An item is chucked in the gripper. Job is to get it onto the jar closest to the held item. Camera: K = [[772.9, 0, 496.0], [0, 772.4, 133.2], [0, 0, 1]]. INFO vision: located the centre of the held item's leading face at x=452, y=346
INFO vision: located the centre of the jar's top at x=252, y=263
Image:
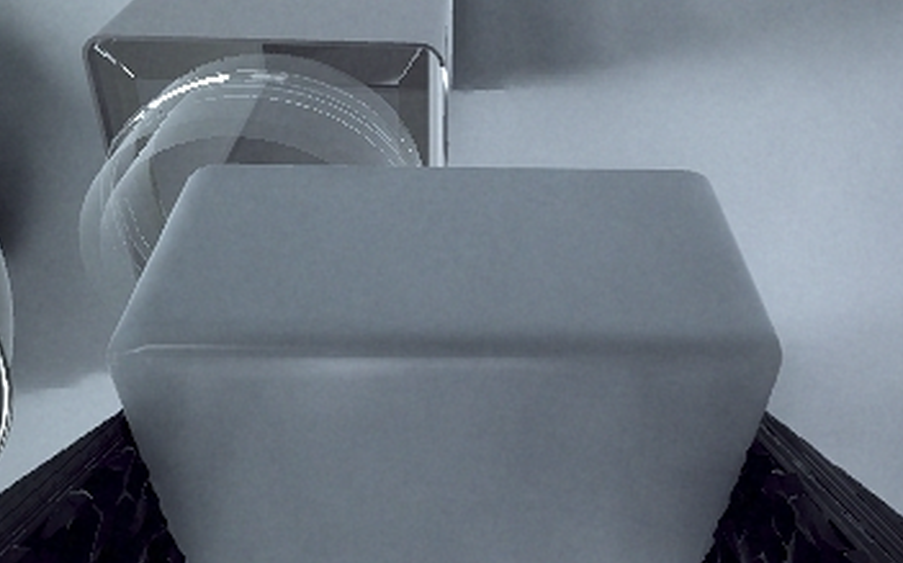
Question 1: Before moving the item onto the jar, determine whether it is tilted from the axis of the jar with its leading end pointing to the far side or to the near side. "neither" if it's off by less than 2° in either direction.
near side

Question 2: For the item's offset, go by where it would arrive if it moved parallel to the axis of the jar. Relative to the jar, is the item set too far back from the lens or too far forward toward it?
Too far forward toward the lens, 11 mm.

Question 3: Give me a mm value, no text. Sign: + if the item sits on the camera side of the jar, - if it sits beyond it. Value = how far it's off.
11

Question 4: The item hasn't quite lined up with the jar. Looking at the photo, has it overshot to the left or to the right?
It has overshot to the right.

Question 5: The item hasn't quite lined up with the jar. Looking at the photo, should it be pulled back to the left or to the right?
It should be pulled back to the left.

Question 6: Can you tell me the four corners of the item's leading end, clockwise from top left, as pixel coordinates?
x=178, y=161, x=722, y=168, x=643, y=475, x=253, y=478

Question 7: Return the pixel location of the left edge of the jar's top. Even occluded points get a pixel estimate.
x=77, y=233

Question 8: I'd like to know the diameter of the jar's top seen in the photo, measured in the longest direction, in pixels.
342 px

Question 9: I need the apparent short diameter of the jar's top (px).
257 px

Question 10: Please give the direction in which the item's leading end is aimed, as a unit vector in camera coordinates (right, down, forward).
[-0.03, -0.57, 0.82]

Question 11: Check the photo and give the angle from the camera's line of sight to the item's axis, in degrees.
50°

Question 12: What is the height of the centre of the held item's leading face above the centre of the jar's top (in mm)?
22 mm

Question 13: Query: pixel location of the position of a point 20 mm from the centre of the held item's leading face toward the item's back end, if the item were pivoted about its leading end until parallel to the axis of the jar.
x=449, y=481

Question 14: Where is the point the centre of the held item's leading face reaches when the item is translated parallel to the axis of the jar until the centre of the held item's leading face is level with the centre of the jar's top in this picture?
x=455, y=242

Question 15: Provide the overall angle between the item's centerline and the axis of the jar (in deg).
5°

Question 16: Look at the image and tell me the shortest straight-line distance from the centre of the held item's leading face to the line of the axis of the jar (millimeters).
32 mm
